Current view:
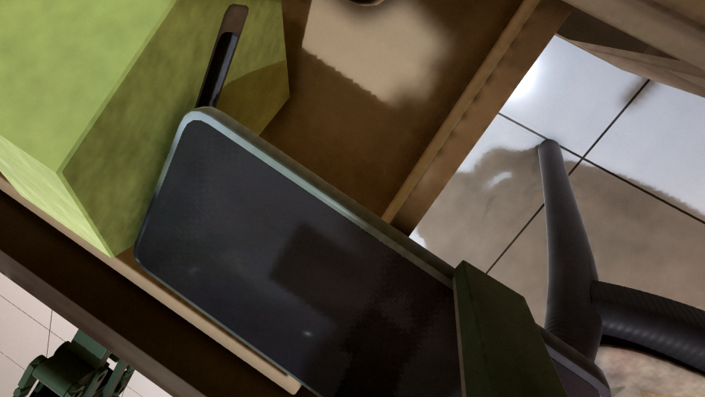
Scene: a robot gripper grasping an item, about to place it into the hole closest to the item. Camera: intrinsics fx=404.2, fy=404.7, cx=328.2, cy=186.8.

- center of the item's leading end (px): (161, 183)
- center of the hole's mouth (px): (199, 127)
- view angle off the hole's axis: 64°
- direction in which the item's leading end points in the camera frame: [-0.83, -0.56, 0.07]
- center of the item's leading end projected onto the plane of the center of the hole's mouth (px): (157, 180)
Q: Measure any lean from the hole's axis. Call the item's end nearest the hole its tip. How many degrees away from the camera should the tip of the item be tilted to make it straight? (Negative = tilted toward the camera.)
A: 3°
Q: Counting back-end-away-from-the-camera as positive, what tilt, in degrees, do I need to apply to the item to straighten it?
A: -3 degrees
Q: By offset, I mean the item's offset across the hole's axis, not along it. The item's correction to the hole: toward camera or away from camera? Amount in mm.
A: Away from camera, 3 mm.
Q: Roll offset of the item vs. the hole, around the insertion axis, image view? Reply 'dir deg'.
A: cw 2
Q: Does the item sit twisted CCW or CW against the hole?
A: It sits twisted 2° CW.
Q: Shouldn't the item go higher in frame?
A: Yes
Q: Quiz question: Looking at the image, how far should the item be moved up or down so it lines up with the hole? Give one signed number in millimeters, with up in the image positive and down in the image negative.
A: +27 mm
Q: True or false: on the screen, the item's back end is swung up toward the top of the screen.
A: False
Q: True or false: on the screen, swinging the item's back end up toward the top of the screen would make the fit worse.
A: False
